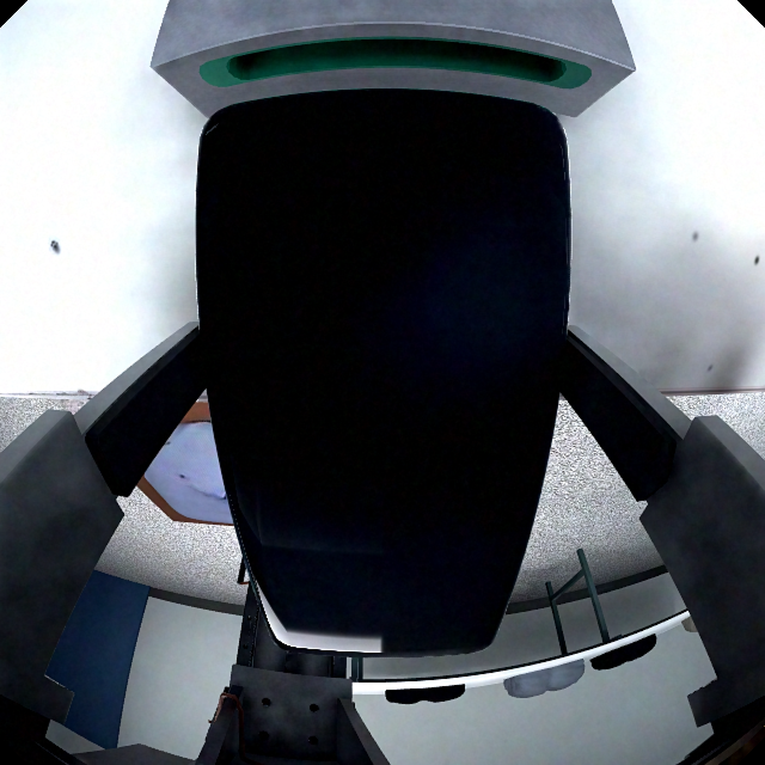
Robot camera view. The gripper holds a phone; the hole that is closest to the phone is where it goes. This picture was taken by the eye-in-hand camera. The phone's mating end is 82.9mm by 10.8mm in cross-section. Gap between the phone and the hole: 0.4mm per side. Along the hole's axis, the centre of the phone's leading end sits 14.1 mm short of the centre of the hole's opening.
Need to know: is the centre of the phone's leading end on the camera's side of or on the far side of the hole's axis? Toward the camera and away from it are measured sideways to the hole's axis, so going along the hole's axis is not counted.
Camera's side

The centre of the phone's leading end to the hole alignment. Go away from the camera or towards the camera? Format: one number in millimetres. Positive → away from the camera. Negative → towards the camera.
3

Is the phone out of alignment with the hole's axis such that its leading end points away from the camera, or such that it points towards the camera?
Towards

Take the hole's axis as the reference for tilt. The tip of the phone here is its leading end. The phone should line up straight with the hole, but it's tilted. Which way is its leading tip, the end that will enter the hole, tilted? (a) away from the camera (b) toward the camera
b

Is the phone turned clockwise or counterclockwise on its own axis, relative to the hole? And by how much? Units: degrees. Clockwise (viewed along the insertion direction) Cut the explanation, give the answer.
Counterclockwise, 1°

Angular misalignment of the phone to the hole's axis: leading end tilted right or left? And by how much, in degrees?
Right, 1°

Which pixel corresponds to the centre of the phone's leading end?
(382, 91)

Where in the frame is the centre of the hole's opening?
(399, 52)

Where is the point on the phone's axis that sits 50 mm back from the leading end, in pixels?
(382, 311)

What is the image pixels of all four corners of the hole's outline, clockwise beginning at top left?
(220, 60), (573, 64), (554, 84), (236, 82)

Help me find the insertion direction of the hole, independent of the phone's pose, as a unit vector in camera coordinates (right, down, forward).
[-0.02, -0.97, -0.24]

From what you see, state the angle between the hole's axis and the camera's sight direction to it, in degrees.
51°

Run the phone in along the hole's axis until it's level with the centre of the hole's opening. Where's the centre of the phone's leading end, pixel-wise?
(381, 46)
